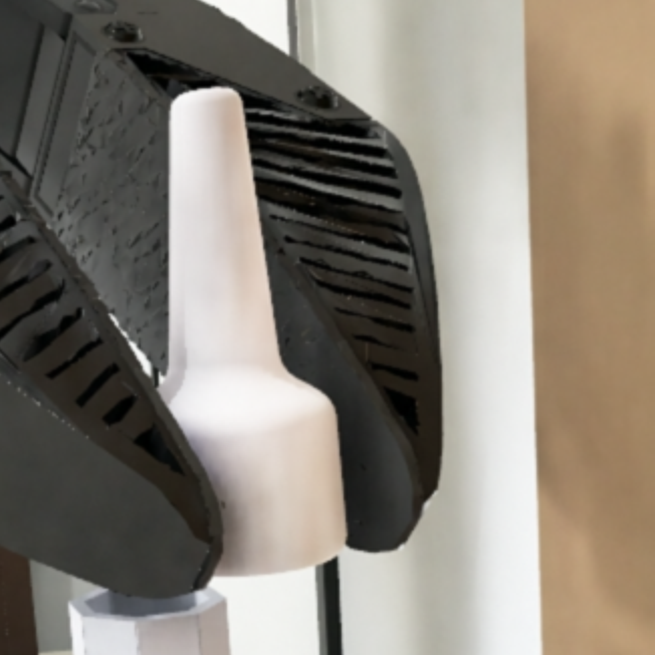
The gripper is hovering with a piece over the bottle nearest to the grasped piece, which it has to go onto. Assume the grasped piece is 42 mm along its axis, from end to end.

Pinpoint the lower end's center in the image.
(236, 554)
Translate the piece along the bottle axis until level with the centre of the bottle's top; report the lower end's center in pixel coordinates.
(239, 594)
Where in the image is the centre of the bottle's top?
(145, 600)
